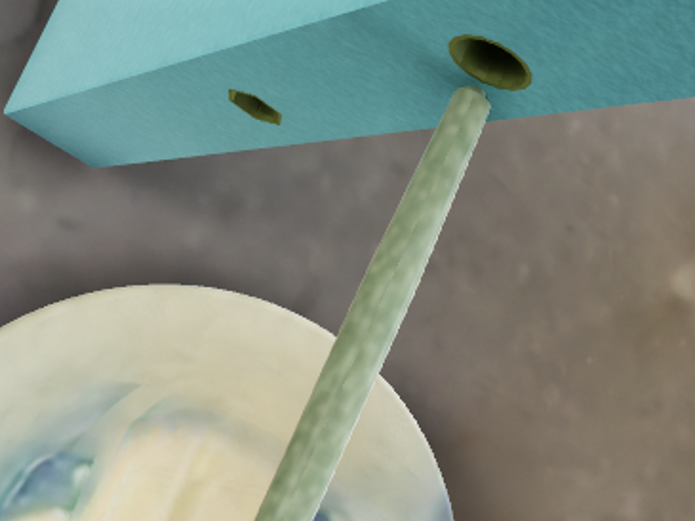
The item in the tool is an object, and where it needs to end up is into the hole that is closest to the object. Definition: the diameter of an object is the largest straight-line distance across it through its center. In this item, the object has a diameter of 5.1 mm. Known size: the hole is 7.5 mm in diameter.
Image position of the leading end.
[476, 90]
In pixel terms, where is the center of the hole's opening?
[490, 63]
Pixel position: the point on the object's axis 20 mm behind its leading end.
[396, 269]
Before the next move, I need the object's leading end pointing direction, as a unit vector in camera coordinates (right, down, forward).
[0.40, -0.91, 0.08]
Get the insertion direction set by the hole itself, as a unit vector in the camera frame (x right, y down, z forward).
[0.40, -0.91, 0.09]
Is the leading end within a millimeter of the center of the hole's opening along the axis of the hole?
yes
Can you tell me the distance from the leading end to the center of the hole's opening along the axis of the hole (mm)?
0.3
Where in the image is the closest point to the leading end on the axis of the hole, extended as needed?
[488, 65]
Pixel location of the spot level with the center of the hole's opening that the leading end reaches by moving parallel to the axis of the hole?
[477, 88]
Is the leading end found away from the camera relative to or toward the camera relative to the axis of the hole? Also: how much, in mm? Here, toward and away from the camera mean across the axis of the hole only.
6.0 mm away
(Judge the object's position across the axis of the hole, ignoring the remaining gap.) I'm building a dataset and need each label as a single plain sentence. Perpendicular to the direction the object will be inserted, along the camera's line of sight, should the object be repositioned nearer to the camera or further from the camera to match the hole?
It should be repositioned nearer to the camera.
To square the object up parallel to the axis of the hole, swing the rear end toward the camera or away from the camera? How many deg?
1° toward
